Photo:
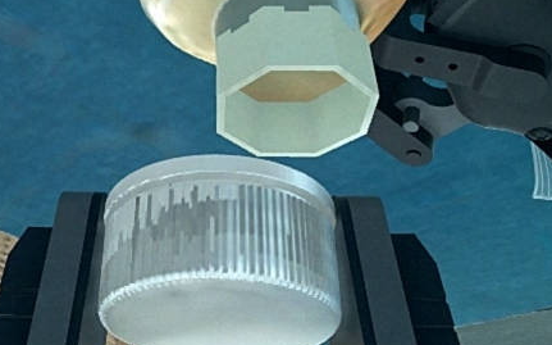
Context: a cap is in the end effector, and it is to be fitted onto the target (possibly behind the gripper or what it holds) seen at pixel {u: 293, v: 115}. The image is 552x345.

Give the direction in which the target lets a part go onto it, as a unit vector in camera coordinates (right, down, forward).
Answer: [0.04, -0.79, 0.62]
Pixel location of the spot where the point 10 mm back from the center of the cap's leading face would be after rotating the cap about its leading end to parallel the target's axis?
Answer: (218, 275)
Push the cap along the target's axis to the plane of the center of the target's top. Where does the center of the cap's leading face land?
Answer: (218, 100)
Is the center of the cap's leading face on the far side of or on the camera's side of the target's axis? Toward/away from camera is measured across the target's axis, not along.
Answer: Camera's side
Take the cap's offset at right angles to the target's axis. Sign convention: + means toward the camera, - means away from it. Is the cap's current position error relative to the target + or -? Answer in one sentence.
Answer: The error is +.
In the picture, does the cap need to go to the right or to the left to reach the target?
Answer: It needs to go to the right.
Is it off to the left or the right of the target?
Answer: left
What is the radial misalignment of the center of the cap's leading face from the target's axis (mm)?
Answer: 14.9
